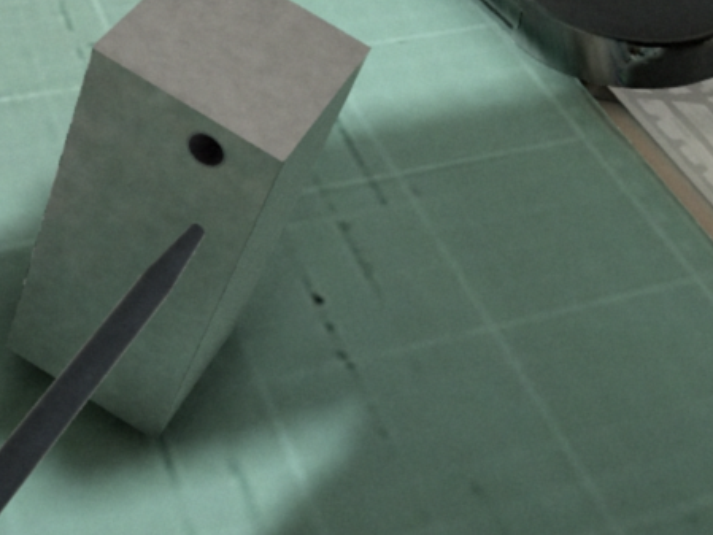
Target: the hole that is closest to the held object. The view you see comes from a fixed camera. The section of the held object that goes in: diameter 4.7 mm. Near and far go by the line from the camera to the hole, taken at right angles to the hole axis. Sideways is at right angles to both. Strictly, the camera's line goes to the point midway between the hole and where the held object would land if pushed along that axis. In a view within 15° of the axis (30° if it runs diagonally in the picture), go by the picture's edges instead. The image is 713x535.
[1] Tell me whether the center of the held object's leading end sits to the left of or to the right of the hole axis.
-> Right
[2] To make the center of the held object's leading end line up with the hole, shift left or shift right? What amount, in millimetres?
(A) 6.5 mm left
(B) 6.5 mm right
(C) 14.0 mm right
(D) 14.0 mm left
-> A
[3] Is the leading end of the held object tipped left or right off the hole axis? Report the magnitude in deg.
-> 0°
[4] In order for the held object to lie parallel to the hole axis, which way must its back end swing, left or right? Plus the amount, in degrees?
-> 0°
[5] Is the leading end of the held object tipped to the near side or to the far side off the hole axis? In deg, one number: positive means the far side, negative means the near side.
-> 0
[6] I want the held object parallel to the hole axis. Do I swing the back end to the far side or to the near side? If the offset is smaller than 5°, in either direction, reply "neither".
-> neither
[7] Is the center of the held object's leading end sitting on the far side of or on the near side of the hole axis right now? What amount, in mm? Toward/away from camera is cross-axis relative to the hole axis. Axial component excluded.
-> Far side, 0.7 mm
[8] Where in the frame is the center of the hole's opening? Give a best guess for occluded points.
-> (206, 149)
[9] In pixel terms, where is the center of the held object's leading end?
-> (197, 230)
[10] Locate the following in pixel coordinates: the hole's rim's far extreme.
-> (197, 160)
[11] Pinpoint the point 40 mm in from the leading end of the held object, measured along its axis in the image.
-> (37, 433)
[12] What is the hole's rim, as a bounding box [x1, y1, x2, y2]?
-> [188, 133, 223, 166]
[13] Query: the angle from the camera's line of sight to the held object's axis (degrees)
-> 50°
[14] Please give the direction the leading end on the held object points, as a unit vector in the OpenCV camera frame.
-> [0.39, -0.53, 0.75]
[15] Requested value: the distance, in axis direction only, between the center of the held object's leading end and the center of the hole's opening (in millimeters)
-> 12.6 mm
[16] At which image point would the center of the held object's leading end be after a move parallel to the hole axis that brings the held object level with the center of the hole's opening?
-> (237, 179)
